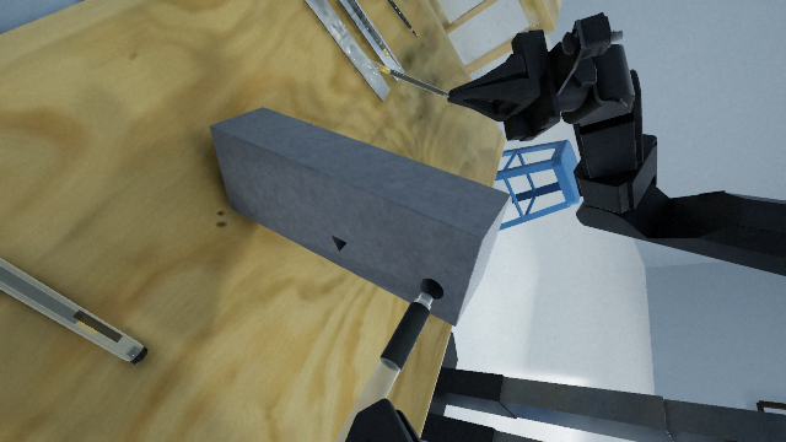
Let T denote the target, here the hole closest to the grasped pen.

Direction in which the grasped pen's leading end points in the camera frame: [0.48, -0.66, 0.59]
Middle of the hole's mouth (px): (431, 288)
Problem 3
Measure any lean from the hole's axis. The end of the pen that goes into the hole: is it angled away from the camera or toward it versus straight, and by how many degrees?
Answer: Toward the camera, 10°
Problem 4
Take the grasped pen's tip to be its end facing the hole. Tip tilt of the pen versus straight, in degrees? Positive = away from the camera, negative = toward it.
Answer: -10°
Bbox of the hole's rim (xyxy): [419, 278, 443, 299]
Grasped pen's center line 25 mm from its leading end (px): (403, 340)
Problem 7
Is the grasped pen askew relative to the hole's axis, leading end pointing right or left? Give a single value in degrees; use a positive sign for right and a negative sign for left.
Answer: -6
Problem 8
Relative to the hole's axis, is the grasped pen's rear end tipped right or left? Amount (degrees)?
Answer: 6° right
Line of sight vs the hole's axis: 50°
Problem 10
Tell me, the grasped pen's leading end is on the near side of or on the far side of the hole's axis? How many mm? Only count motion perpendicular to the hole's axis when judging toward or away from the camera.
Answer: 6 mm to the far side
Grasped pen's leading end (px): (426, 296)
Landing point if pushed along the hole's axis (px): (427, 295)
